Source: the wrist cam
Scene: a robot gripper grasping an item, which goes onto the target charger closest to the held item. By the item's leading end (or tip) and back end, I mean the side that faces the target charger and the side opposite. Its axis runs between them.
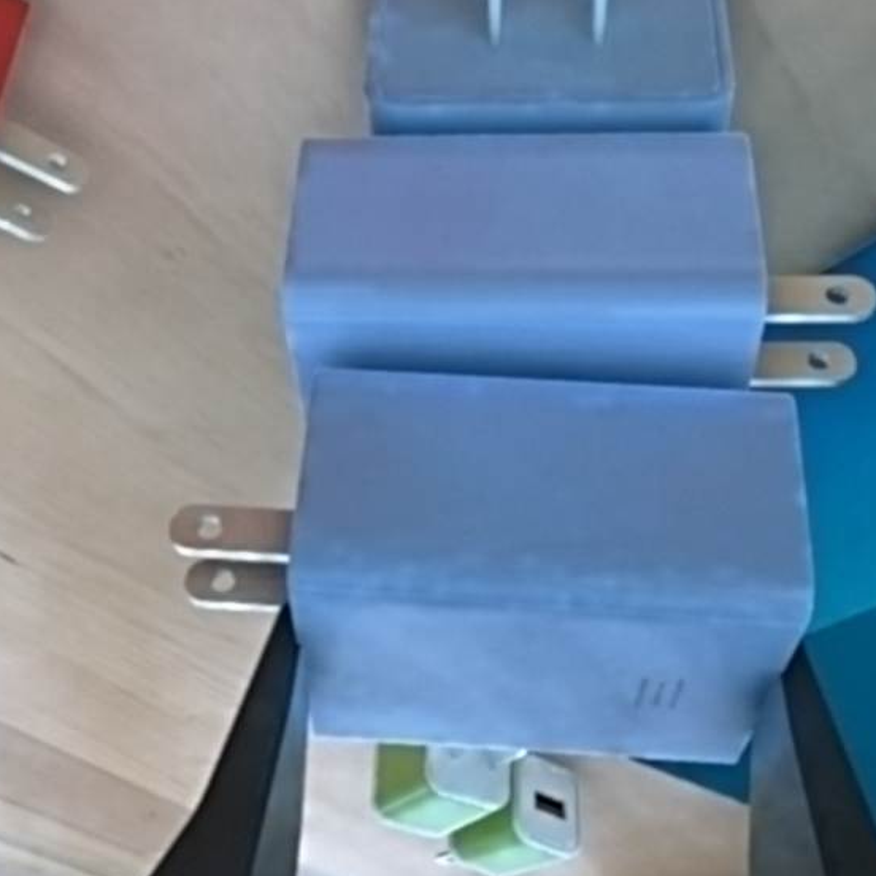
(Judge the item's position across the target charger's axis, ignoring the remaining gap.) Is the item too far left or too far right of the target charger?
right
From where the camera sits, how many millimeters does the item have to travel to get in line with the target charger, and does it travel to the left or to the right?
2 mm, to the left
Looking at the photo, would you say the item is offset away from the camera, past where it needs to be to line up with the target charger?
Yes
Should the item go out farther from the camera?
No
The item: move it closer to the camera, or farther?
Closer
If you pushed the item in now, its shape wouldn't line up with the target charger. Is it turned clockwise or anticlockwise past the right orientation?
It's turned clockwise past it.
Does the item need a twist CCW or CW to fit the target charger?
It needs a 4° twist CCW.
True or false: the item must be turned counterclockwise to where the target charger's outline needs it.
True
